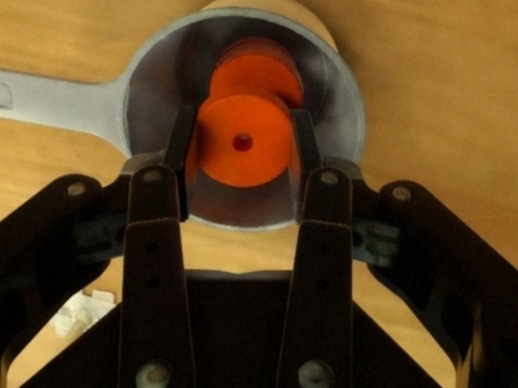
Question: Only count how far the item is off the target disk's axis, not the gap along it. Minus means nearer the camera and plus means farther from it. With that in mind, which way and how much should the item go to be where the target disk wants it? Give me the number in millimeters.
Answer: -6.4 mm

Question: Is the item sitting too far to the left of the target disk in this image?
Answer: Yes

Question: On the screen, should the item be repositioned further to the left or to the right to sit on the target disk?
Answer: It should be repositioned further to the right.

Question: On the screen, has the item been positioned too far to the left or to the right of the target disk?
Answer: It has been positioned too far to the left.

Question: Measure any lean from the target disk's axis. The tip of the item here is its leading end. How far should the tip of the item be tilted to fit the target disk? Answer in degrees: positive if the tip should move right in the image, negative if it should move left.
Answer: +6°
